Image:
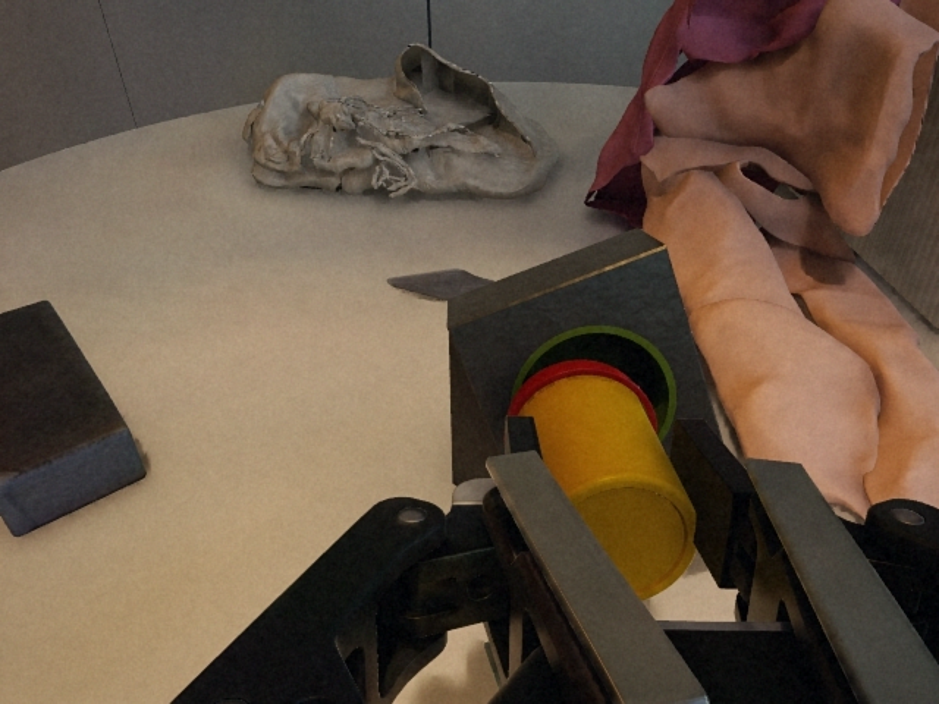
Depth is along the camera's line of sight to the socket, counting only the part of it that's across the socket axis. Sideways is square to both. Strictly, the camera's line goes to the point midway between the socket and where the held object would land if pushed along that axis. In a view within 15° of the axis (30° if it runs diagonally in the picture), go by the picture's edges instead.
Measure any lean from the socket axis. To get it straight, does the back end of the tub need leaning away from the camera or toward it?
Toward the camera
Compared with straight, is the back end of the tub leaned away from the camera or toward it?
Away from the camera
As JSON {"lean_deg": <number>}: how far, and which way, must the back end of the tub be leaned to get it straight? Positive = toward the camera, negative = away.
{"lean_deg": 4}
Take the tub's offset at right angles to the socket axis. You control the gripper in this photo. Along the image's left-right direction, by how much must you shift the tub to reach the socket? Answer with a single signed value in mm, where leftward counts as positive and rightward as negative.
-7.1 mm
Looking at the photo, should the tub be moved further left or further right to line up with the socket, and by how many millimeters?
Further right, 7.1 mm
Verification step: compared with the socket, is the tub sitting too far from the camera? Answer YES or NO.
YES
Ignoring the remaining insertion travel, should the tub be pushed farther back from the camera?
No.
